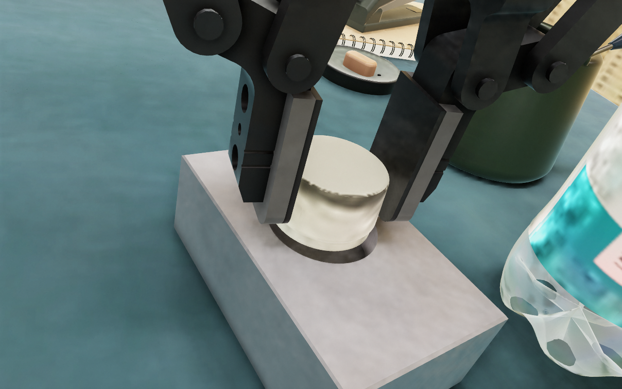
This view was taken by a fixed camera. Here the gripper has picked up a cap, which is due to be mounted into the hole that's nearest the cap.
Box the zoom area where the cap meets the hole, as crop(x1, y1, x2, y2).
crop(210, 130, 420, 340)
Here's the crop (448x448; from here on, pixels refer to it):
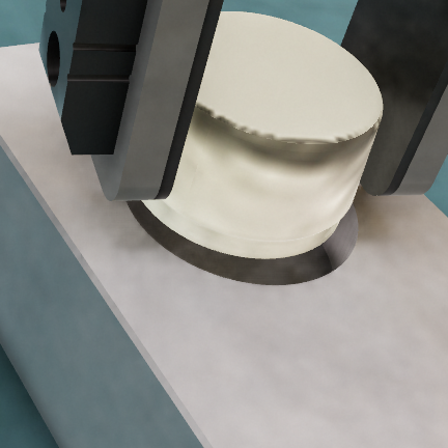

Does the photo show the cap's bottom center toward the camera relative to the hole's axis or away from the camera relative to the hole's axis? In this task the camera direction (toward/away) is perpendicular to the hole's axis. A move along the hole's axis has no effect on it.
away

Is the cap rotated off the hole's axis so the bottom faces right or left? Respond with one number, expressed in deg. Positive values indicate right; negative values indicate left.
1

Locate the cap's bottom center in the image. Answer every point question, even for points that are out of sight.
[235, 183]

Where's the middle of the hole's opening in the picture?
[241, 196]

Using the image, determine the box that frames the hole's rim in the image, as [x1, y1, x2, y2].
[121, 121, 358, 284]

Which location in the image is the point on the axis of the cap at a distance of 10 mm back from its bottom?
[254, 125]

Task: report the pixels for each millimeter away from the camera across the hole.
4.5

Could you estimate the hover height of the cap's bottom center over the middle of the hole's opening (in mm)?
0.6

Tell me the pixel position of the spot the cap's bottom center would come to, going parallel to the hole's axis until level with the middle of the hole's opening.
[234, 186]
